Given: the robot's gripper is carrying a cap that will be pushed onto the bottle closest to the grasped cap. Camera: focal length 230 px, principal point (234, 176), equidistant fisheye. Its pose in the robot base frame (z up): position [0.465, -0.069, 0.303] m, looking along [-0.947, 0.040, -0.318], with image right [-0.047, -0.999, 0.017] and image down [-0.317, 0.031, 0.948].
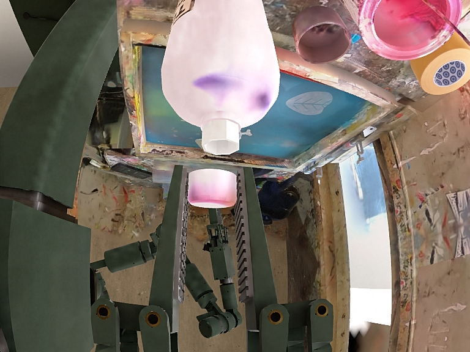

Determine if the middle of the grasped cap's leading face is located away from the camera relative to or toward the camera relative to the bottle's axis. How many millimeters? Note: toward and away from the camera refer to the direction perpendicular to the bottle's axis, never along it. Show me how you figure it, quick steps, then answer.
Leading end at (212, 176), bottle at (220, 147)
Gap along the axis ≈ 16.7 mm
Pushed straight on, it lands at (213, 150)
Its miss has a component of 3.2 px away from the camera
Scale that way ≈ 0.73 px/mm
Offset = 3.2 / 0.73 = 4.4 mm
So: Away, 4.4 mm
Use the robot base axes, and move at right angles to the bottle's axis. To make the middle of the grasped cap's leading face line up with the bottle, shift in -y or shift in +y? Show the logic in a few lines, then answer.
Move right ≈ 4.5 mm, along [-0.13, -0.99, 0.00]
Move away from the camera ≈ -4.4 mm, along [-0.99, 0.13, 0.00]
y: 4.5 × -0.99 + -4.4 × 0.13 = -5.0 mm
So: -y
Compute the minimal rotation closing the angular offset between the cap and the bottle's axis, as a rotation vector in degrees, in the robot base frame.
[1, 0, 0]
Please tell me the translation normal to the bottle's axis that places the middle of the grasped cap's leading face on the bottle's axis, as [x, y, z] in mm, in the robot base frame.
[3.8, -5.0, 0.0]
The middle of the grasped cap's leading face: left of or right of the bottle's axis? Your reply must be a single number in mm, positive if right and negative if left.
-4.5
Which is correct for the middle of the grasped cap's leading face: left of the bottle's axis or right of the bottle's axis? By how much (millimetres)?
Left, 4.5 mm
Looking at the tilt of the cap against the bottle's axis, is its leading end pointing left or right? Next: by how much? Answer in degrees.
Right, 1°
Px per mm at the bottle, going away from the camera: 0.7
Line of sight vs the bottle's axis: 64°
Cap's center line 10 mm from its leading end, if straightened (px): (212, 193)
